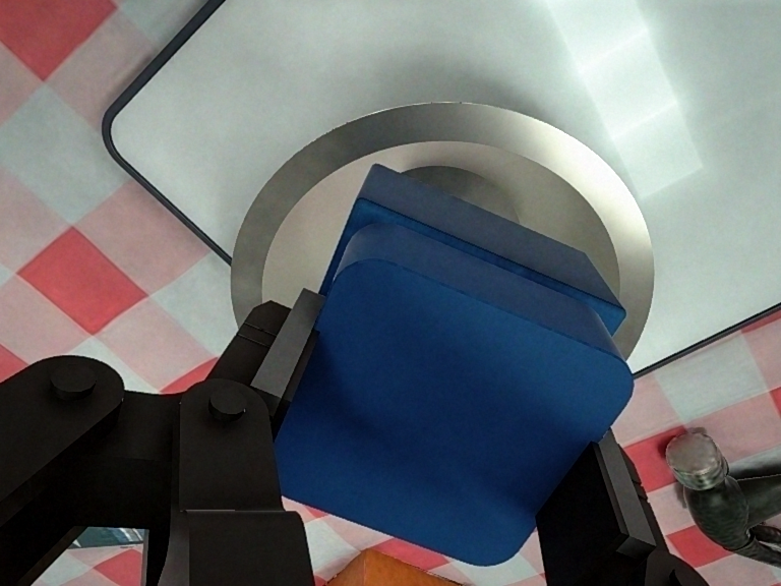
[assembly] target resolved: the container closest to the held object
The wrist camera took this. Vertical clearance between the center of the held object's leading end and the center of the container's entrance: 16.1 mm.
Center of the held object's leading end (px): x=434, y=305
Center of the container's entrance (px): x=437, y=313
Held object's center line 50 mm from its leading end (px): x=434, y=407
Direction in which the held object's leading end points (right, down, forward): [0.07, -0.41, 0.91]
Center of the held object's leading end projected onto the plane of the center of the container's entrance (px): x=432, y=275
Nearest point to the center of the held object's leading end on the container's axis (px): x=439, y=344
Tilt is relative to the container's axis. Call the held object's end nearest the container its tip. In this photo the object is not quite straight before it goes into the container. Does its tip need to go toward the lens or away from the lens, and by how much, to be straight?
Toward the lens, 10°
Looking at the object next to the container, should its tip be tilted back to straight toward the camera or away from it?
Its tip should be tilted back toward the camera.
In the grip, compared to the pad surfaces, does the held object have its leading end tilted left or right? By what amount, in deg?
Left, 1°
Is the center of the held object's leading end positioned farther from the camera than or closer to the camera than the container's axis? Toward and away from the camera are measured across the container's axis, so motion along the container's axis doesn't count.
Closer
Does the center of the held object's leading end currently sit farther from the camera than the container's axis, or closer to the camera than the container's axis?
Closer
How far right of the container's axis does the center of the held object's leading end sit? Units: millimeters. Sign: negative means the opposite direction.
-1
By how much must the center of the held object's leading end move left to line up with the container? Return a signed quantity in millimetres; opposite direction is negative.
-1
